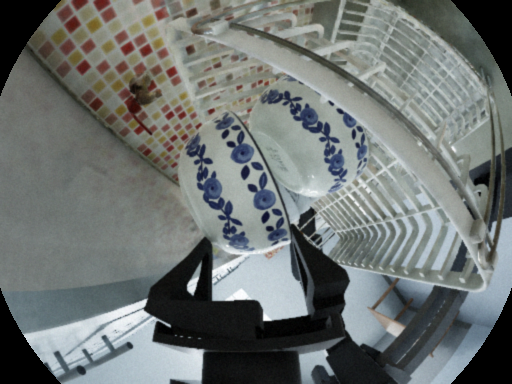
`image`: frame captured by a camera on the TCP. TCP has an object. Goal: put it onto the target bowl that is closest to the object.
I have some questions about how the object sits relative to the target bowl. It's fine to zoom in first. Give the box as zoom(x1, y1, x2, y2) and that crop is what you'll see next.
zoom(150, 60, 360, 270)
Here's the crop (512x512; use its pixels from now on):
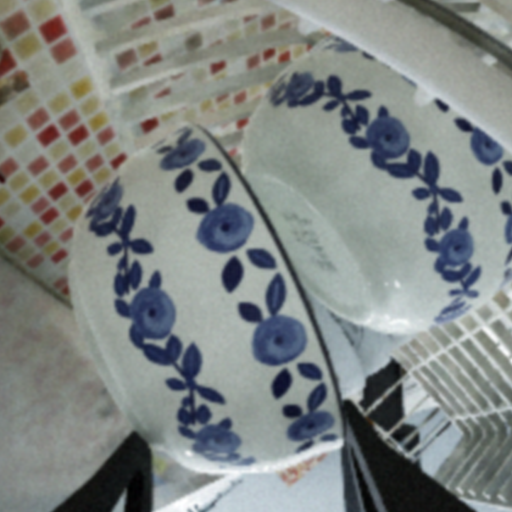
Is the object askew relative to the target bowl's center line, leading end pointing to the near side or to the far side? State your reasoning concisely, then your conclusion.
If it were straight, the object would be seen about 79° from end-on
It's seen about 81° from end-on
Its rear end leans 81 - 79 = 2° to the far side, so its leading end points to the near side
Answer: near side
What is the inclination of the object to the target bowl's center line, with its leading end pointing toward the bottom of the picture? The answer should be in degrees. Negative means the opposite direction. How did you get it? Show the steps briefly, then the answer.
Leading end at (258, 288)
50 mm back along its center line: (154, 337)
If it were straight, that would be at (168, 360)
The difference has a component of 27.2 px toward the top of the picture
At about 2.32 px/mm, that's 27.2 / 2.32 = 11.7 mm
Its rear end leans asin(11.7 / 50) = 14° that way, so its leading end points toward the bottom of the picture
Answer: +14
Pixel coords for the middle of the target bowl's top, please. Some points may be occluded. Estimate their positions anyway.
(304, 249)
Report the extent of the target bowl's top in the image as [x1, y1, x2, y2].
[241, 165, 375, 327]
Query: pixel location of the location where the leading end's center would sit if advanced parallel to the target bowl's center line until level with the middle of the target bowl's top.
(305, 250)
